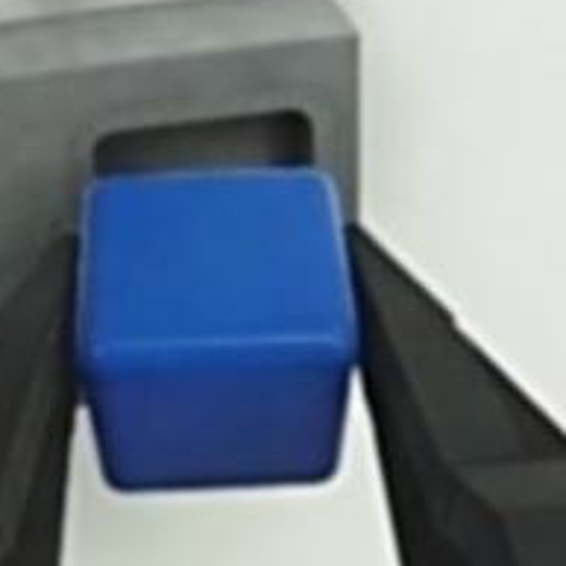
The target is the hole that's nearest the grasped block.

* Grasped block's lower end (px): (210, 247)
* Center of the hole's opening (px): (209, 216)
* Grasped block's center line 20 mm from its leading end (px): (215, 335)
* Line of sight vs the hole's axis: 31°
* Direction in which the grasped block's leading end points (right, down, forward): [-0.05, -0.78, 0.63]
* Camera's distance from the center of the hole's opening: 20.9 cm
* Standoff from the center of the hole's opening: 18.1 mm
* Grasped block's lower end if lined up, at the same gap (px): (224, 266)
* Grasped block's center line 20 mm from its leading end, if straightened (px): (228, 311)
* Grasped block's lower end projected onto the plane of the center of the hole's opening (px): (197, 198)

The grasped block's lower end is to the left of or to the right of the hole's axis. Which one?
Left

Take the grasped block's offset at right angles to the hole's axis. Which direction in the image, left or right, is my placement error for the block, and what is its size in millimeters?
Left, 1.3 mm

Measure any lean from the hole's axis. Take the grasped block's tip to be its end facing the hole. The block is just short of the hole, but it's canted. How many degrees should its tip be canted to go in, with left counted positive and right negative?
+9°

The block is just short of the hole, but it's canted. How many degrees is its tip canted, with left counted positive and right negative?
-9°

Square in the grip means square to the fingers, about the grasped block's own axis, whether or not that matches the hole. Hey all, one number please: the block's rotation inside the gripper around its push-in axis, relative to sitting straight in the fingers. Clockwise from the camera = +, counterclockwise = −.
2°

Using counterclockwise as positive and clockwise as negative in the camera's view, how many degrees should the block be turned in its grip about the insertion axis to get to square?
+2°

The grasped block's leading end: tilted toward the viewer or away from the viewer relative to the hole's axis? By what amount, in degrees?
14° toward

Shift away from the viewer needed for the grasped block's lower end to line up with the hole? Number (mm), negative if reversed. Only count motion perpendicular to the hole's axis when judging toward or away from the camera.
4.7

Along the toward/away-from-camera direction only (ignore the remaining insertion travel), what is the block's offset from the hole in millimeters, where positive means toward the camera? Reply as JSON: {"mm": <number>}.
{"mm": 4.7}

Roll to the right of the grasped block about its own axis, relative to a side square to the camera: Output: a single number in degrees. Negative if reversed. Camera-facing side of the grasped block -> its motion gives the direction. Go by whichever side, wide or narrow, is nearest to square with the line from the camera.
1

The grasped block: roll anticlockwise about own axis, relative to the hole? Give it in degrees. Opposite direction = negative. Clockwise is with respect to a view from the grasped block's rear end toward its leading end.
-1

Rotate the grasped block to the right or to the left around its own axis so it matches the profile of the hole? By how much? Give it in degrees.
1° left
